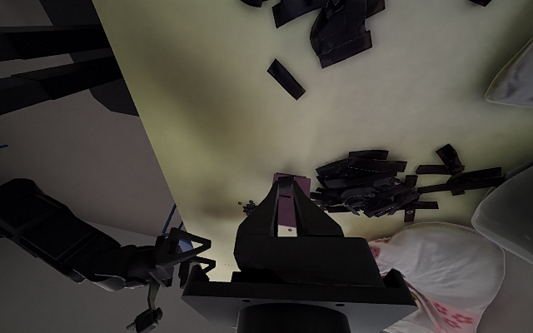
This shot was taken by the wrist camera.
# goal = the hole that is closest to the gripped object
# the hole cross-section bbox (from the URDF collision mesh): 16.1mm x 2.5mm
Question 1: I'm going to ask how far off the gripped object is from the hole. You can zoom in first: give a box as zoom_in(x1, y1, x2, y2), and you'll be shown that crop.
zoom_in(210, 120, 310, 220)
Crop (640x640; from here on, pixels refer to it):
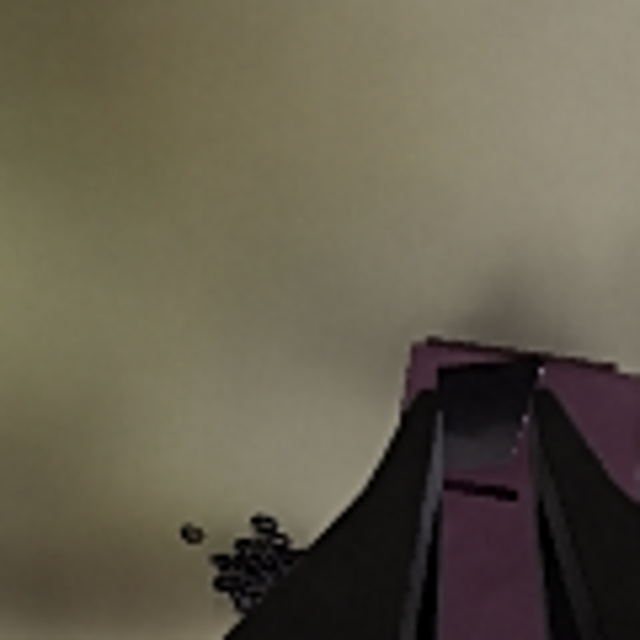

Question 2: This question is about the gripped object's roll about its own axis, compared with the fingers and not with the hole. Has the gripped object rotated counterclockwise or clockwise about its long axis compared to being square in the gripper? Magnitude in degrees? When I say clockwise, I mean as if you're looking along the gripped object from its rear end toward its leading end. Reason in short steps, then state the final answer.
Across its leading end, its midline runs from x=431, y=468 to x=510, y=461
Square in the fingers, that would run from x=430, y=464 to x=510, y=464
So it's rolled about 5° counterclockwise
So: 5° counterclockwise

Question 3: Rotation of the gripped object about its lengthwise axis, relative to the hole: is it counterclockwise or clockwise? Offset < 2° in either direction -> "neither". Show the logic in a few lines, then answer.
Across its leading end, its midline runs from x=431, y=468 to x=510, y=461
Matched to the hole, that would run from x=431, y=458 to x=510, y=471
So it's rolled about 14° counterclockwise
So: Counterclockwise

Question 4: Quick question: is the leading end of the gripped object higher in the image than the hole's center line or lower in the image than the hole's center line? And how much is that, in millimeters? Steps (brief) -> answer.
Leading end at x=470, y=464, hole at x=478, y=489
Gap along the axis ≈ 12.4 mm
Pushed straight in, it lands at x=468, y=478
Its miss has a component of 11.1 px up in the image
Scale that way ≈ 5.01 px/mm
Offset = 11.1 / 5.01 = 2.2 mm
So: 2.2 mm higher
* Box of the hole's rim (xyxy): [438, 478, 519, 501]
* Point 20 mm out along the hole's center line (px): x=483, y=467
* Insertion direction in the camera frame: [0.05, 0.36, 0.93]
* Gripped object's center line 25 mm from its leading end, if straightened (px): x=477, y=432
